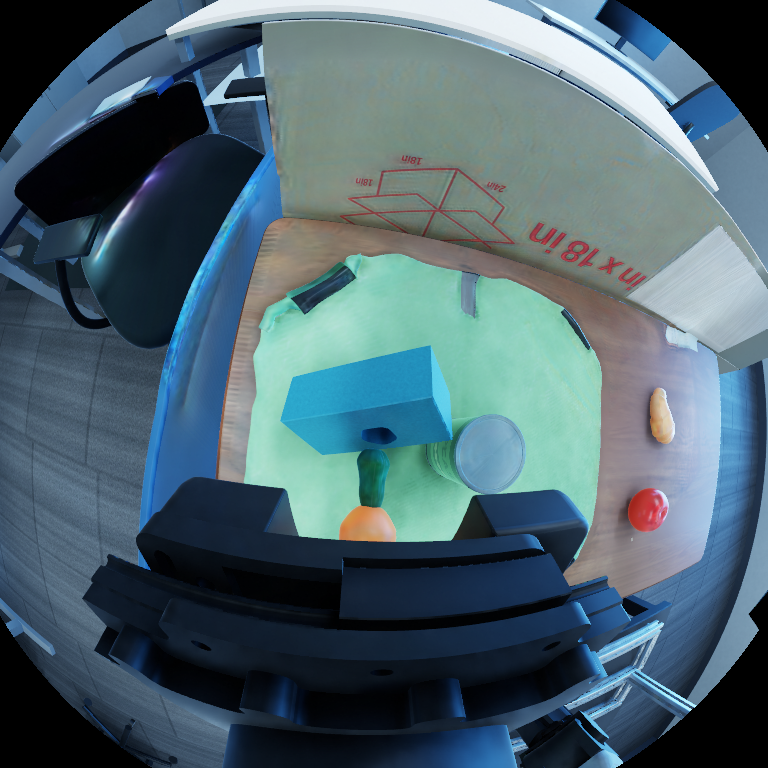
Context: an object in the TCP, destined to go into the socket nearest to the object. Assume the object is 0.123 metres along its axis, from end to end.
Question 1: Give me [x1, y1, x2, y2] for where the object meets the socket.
[280, 420, 450, 590]
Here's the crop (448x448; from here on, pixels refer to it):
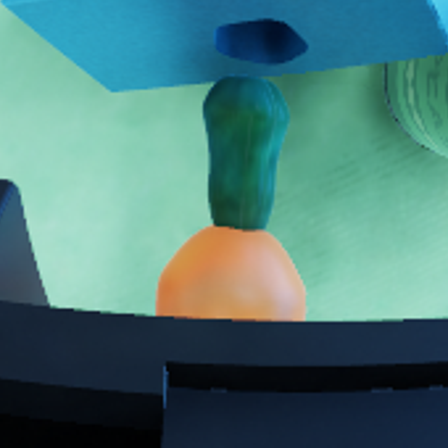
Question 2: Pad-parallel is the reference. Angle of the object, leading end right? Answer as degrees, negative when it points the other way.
1.8
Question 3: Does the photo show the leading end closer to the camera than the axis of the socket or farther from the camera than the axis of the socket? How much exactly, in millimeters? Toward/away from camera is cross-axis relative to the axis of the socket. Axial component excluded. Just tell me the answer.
Farther, 6.4 mm
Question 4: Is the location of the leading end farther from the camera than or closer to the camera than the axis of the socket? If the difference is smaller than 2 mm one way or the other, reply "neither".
Farther
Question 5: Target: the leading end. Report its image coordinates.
x=247, y=77
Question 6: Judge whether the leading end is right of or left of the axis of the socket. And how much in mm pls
Left, 2.0 mm
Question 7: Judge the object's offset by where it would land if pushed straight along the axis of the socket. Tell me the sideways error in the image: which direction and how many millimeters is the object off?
Left, 2.0 mm
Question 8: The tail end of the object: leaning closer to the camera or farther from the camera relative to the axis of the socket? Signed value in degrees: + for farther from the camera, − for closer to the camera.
18.4
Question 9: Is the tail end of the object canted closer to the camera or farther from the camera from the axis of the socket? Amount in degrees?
Farther, 18.4°
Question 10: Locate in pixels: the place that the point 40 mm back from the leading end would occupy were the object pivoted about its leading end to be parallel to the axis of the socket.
x=229, y=274
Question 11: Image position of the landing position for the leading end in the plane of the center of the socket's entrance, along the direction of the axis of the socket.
x=249, y=56
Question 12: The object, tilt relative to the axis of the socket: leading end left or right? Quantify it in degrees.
Left, 1.0°
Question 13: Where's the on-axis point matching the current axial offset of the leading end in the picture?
x=258, y=64
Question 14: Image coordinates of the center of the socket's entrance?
x=260, y=42
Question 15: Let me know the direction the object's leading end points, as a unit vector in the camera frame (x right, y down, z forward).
[0.06, -0.95, 0.32]
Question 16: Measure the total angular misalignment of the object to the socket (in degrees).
18.4°
